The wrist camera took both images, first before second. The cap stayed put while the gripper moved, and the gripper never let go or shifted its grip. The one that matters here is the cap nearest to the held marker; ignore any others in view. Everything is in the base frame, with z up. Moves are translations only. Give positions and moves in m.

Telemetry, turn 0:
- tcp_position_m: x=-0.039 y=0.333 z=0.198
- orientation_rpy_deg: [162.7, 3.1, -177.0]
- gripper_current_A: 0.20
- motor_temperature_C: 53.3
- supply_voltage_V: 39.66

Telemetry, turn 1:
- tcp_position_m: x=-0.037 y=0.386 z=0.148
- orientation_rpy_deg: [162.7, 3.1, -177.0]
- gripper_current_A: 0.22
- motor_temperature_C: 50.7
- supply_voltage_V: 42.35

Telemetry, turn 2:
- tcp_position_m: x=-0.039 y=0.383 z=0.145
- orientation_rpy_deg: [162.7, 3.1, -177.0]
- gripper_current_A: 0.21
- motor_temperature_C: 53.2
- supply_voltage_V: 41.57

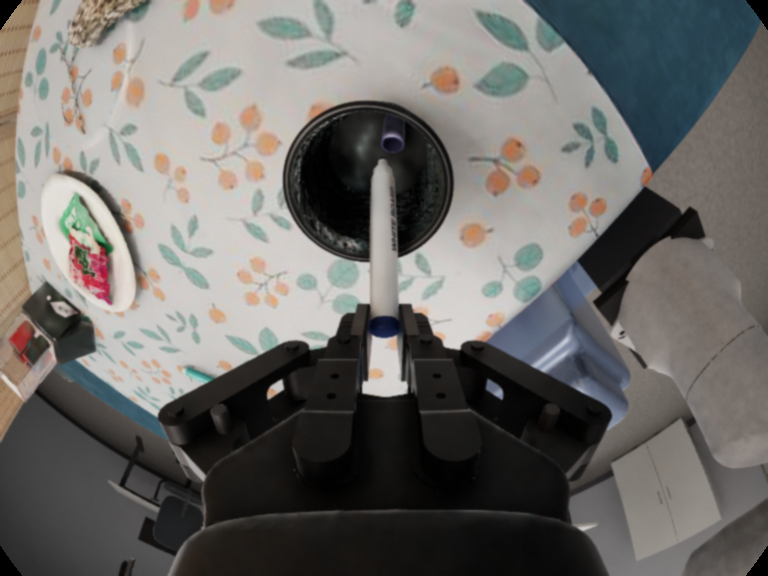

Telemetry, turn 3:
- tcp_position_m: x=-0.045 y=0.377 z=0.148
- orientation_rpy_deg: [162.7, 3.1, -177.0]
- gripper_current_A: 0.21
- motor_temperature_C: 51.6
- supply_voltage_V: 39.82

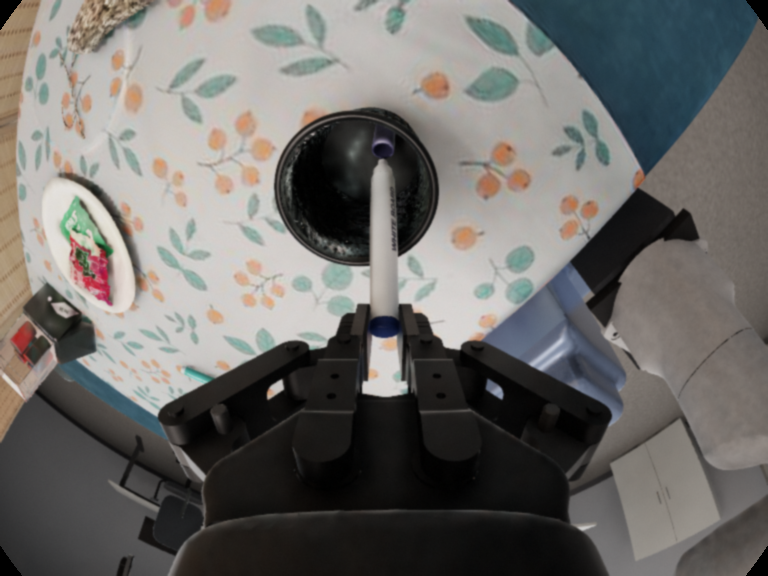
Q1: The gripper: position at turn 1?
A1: x=-0.037 y=0.386 z=0.148
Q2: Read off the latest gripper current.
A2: 0.21 A
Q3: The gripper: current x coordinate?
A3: -0.045 m
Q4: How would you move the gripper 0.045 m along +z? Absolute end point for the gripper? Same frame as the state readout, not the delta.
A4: x=-0.045 y=0.377 z=0.193
